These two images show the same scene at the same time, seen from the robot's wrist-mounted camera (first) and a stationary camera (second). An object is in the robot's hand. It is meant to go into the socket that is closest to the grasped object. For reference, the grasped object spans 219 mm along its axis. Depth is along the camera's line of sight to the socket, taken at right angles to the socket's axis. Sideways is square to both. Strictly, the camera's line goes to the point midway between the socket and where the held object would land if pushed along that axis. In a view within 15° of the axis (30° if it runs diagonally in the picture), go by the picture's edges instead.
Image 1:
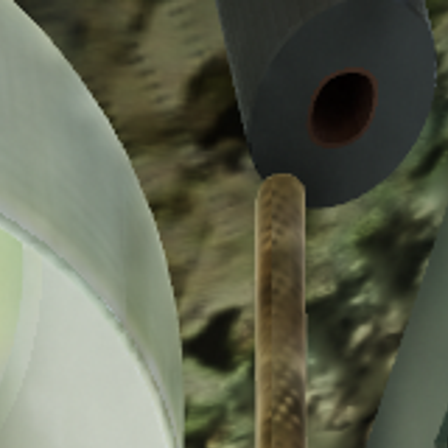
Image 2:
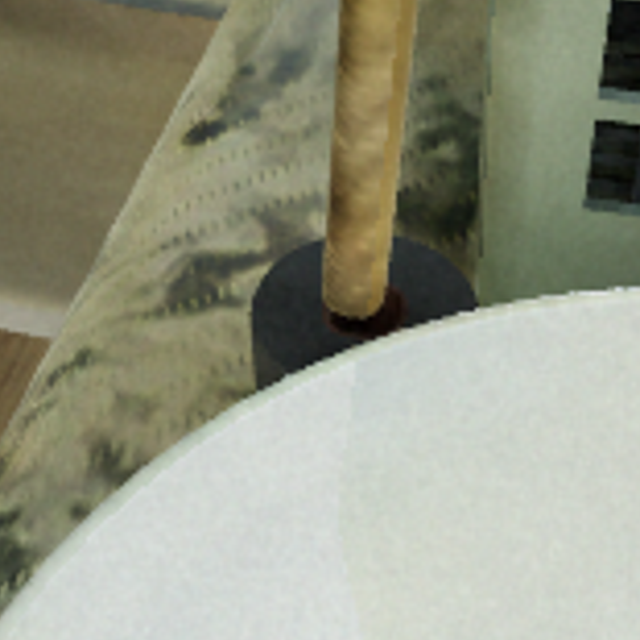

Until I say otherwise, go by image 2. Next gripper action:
Tilt the object's rear end 3.5 degrees left and 10.7 degrees away from the camera, pivoting on its leading end. Shift the object 1.1 mm right and 9.0 mm away from the camera. Then push it straight in.
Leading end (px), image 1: (280, 193)
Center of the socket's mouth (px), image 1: (342, 108)
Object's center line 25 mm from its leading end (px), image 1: (281, 409)
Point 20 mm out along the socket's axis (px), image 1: (379, 263)
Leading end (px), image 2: (353, 296)
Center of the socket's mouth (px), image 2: (365, 308)
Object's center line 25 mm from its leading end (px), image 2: (371, 83)
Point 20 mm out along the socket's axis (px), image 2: (364, 129)
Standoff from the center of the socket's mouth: 10.0 mm
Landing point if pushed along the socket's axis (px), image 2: (354, 380)
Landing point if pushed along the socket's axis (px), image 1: (262, 116)
